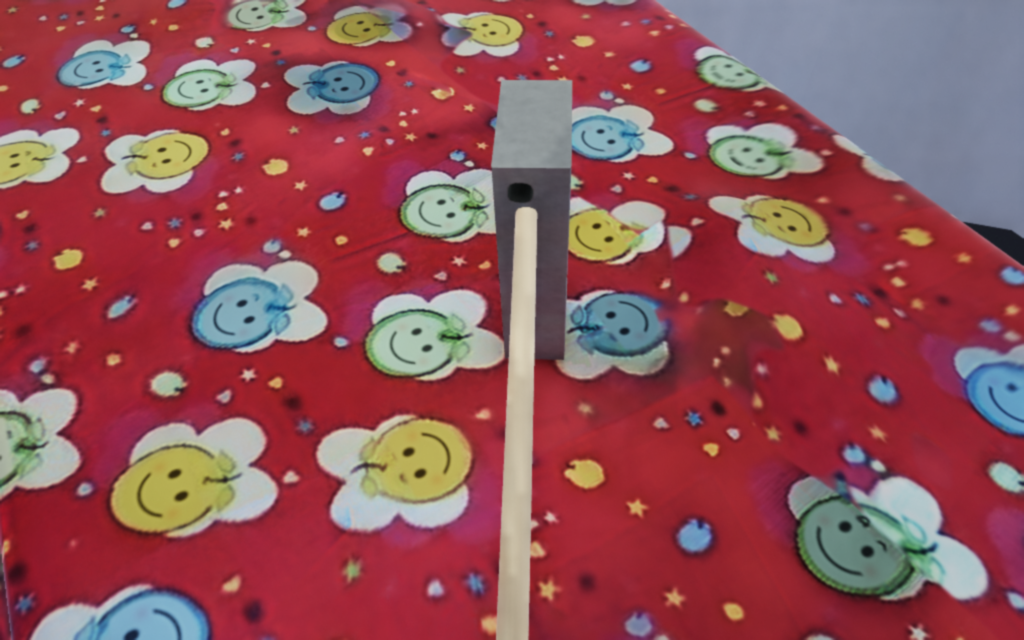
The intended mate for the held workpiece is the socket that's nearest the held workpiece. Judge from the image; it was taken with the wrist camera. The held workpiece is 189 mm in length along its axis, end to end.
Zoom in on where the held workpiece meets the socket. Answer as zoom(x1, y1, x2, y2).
zoom(430, 90, 620, 280)
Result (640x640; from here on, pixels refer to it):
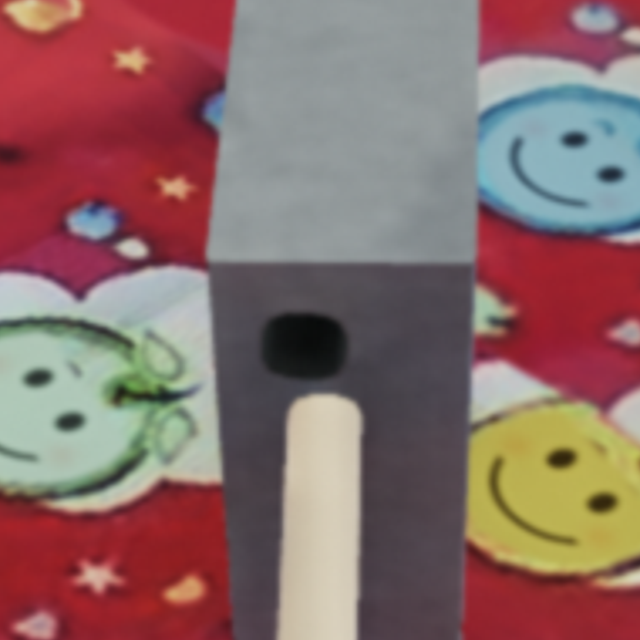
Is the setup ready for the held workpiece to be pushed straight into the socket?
Not yet. Shift the held workpiece 1.7 mm left and 3.0 mm farther from the camera. Then guide it straight in.
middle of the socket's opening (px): (304, 346)
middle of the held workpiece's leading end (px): (324, 417)
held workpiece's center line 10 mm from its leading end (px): (321, 526)
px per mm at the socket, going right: 14.7
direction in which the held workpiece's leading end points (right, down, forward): [0.04, -0.77, 0.64]
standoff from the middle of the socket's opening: 10.1 mm
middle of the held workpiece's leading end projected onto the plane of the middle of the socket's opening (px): (331, 314)
